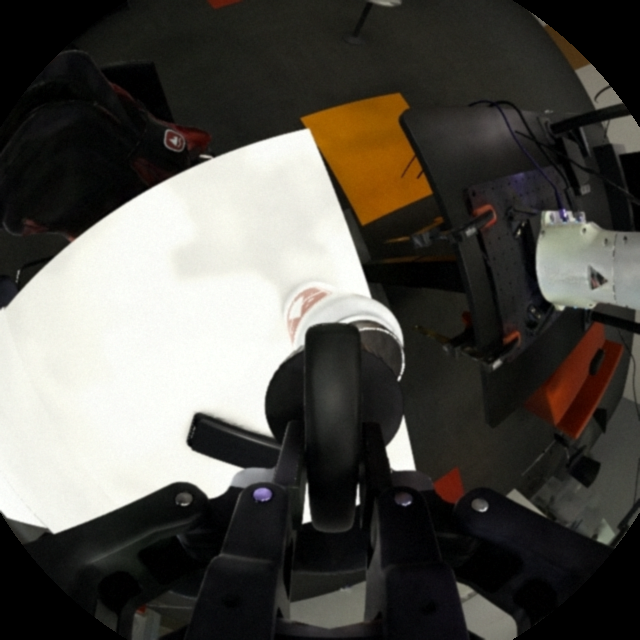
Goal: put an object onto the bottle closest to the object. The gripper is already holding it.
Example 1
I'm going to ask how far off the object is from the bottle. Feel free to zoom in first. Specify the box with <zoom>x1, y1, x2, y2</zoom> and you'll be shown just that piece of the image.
<zoom>160, 210, 470, 520</zoom>
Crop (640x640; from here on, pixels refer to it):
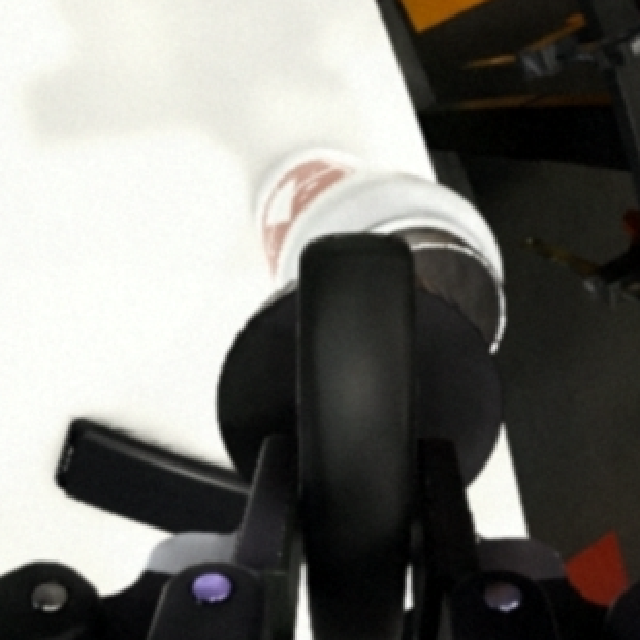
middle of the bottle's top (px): [429, 326]
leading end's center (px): [360, 382]
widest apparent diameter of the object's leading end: 247 px
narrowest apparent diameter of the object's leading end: 224 px
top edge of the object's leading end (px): [362, 259]
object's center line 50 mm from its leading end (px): [357, 487]
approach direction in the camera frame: [-0.18, -0.20, 0.96]
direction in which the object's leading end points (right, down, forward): [0.06, -0.12, 0.99]
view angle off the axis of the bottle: 31 degrees
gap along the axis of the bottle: 27 mm
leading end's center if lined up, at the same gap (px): [462, 361]
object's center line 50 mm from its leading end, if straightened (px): [420, 500]
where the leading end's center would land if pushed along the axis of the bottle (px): [340, 342]

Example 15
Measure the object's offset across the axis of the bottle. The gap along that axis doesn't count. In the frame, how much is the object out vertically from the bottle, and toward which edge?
3 mm, toward the bottom edge

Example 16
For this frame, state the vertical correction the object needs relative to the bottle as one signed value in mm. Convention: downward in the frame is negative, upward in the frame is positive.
+3 mm

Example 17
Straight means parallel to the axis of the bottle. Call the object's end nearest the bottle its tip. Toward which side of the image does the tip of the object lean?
Right

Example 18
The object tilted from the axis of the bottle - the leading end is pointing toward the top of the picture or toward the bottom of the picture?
down

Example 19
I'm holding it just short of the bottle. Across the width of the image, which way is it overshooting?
To the left.
